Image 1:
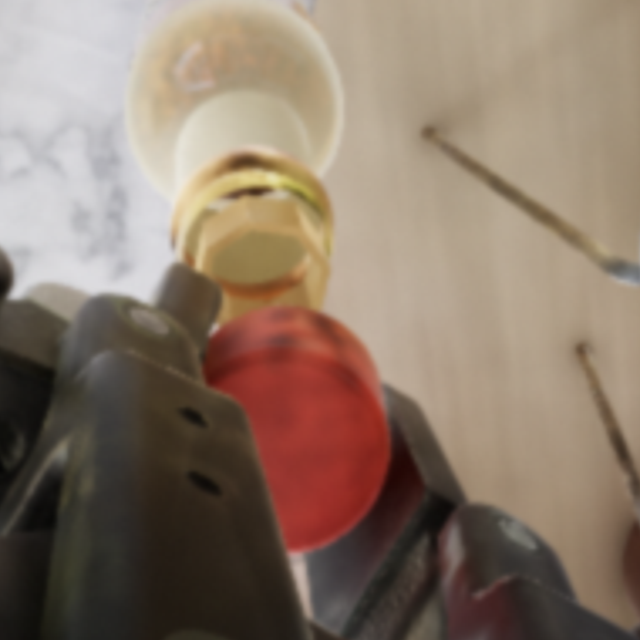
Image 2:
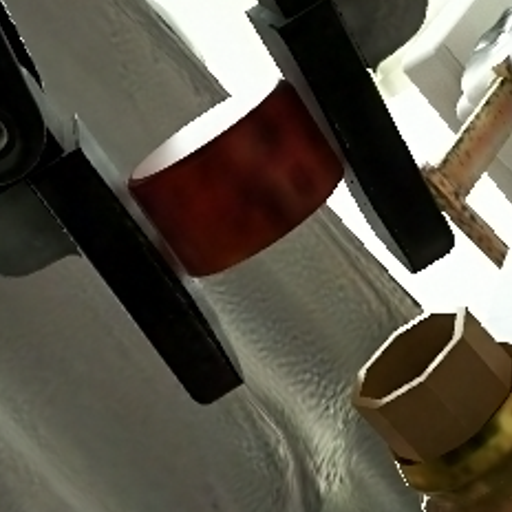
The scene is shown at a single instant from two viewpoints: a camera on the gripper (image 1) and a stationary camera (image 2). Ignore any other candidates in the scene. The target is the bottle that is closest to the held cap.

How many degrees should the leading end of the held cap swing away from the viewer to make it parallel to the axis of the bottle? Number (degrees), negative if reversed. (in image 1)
-7
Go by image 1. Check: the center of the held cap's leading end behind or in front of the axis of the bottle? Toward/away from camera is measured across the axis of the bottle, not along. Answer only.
behind
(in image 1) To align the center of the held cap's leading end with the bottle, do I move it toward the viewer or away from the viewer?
toward
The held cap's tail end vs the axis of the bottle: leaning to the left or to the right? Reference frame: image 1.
left
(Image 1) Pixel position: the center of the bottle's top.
(263, 282)
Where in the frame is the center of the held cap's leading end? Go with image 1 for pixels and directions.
(281, 401)
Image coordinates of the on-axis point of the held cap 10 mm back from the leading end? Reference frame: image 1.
(281, 441)
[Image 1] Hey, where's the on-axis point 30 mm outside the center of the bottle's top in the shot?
(282, 395)
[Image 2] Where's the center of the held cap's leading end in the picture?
(264, 219)
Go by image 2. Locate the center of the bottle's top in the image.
(407, 354)
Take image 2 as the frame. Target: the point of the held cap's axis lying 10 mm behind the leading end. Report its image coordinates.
(220, 155)
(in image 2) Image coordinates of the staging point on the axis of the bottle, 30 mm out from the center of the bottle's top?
(255, 184)
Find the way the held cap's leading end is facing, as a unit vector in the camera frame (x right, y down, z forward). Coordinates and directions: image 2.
[0.53, 0.79, 0.30]
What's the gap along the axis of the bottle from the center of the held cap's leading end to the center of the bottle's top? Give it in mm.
25.4 mm
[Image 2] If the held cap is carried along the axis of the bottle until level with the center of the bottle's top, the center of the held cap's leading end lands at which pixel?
(390, 359)
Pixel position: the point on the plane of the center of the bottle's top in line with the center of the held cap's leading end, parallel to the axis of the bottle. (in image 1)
(266, 306)
